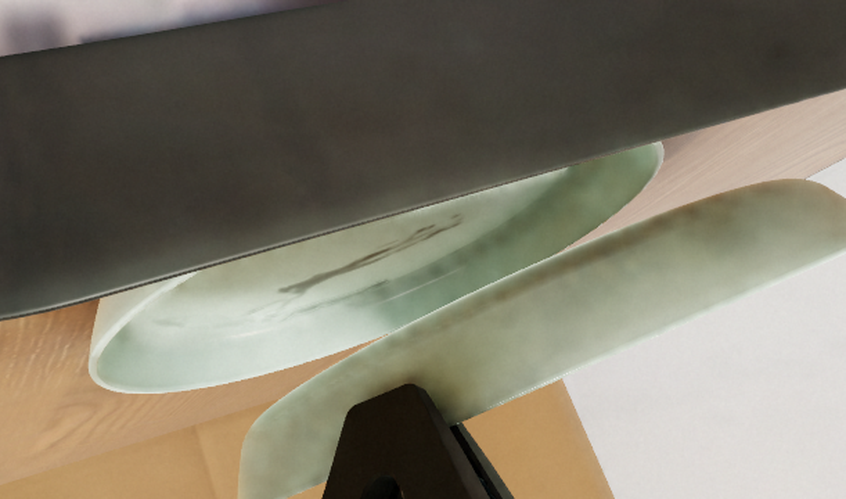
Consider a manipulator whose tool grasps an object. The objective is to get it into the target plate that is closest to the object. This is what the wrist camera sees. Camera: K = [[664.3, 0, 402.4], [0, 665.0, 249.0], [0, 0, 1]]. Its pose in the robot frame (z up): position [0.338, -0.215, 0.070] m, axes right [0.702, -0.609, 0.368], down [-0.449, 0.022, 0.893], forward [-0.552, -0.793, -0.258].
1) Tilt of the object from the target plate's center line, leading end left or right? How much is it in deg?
left, 1 deg

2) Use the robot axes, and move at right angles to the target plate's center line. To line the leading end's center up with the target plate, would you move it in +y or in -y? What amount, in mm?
+y, 8.7 mm

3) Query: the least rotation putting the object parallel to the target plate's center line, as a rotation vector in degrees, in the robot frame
[0, -1, 0]

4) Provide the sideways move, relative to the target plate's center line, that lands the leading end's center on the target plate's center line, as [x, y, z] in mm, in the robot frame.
[-32.3, 8.7, 0.0]

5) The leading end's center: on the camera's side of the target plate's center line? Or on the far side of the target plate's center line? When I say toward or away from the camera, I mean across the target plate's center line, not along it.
camera's side

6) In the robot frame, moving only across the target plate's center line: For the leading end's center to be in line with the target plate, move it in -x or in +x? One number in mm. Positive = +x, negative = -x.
-32.3

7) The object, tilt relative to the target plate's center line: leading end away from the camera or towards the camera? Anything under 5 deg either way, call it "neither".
neither
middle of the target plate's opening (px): [392, 286]
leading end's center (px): [514, 316]
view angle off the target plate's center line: 78 deg
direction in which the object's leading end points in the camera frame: [-0.39, -0.88, 0.26]
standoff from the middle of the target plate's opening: 25.4 mm
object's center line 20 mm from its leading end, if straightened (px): [542, 378]
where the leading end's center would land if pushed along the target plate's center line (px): [481, 241]
